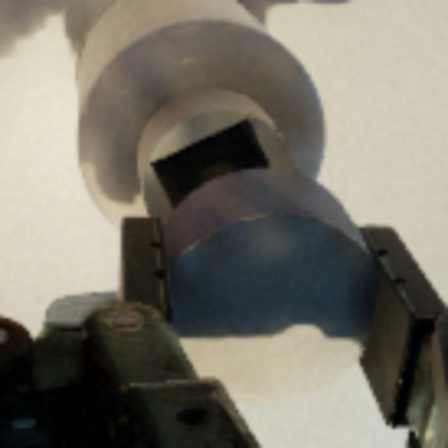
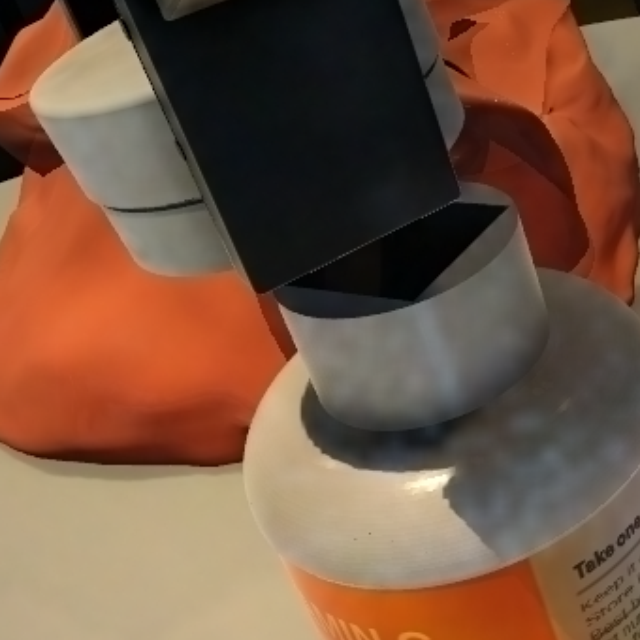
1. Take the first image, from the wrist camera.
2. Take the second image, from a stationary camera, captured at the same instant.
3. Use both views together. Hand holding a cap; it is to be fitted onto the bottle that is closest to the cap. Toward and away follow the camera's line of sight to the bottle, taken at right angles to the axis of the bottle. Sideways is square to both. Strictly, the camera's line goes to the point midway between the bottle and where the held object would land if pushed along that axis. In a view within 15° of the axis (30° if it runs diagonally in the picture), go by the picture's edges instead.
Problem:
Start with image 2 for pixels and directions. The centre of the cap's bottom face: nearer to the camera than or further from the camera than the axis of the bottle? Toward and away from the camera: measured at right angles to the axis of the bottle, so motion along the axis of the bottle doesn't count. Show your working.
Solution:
Image 2: leading end at (299, 172), bottle at (395, 244)
Image 1: leading end at (256, 260), bottle at (220, 185)
Let g be the gap along the axis, d the offset away from image 2's camera, and s the offset to the right in image 2
s ≈ -7.2 mm
In image 2 it looks 10.9 mm out along the axis: 0.89 g + 0.45 d + 0.01 s = 10.9
In image 1 it looks 15.6 mm out along the axis: 0.39 g - 0.58 d - 0.71 s = 15.6
Solving: g = 16.0 mm, d = -7.3 mm
Final answer: Nearer
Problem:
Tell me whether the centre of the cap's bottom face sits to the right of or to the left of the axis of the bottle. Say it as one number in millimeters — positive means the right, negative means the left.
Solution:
-7.2
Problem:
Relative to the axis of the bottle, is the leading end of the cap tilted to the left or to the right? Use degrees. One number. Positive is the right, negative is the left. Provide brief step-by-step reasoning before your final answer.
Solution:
Leading end at (299, 172)
10 mm back along its center line: (258, 91)
If it were straight, that would be at (266, 89)
The difference has a component of 9.2 px to the left
At about 9.83 px/mm, that's 9.2 / 9.83 = 0.9 mm
Its tail end leans asin(0.9 / 10) = 5° that way, so its leading end points to the right
Final answer: 5
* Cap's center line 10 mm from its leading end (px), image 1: (263, 288)
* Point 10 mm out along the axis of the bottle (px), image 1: (228, 204)
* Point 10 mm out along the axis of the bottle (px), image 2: (369, 173)
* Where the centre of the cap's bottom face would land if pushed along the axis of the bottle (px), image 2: (347, 291)
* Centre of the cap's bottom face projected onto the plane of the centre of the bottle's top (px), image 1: (242, 225)
